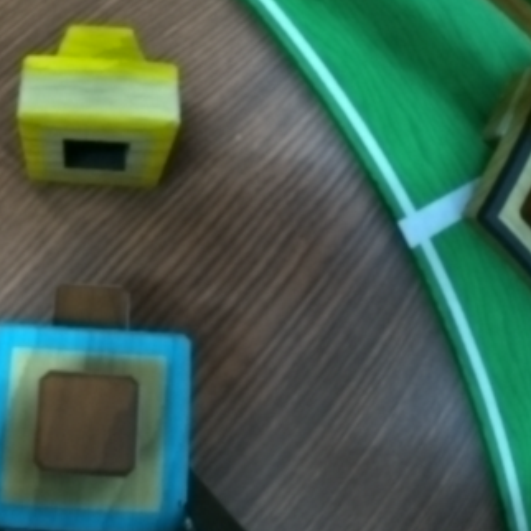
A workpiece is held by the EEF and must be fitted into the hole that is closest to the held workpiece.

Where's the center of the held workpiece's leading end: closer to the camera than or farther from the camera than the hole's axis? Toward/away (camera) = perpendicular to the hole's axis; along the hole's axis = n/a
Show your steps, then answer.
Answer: Leading end at [91, 294], hole at [95, 156]
Gap along the axis ≈ 31.9 mm
Pushed straight in, it lands at [98, 145]
Its miss has a component of 10.9 px closer to the camera
Scale that way ≈ 2.17 px/mm
Offset = 10.9 / 2.17 = 5.0 mm
Answer: Closer

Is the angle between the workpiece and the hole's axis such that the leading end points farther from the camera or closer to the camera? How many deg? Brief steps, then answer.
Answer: If it were straight, the workpiece would be seen about 78° from end-on
It's seen about 70° from end-on
Its rear end leans 78 - 70 = 8° closer to the camera, so its leading end points farther from the camera
Answer: Farther, 8 deg

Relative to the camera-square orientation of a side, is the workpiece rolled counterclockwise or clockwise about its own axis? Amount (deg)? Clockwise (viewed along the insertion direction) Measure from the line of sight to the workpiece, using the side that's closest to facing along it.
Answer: Clockwise, 1 deg

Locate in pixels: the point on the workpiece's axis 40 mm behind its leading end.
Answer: [78, 509]

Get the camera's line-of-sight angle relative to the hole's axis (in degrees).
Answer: 63 deg

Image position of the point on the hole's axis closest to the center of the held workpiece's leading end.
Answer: [88, 299]

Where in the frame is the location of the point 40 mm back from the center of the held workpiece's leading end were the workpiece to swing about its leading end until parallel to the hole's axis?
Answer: [79, 505]

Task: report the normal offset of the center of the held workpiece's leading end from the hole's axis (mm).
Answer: 5.0 mm
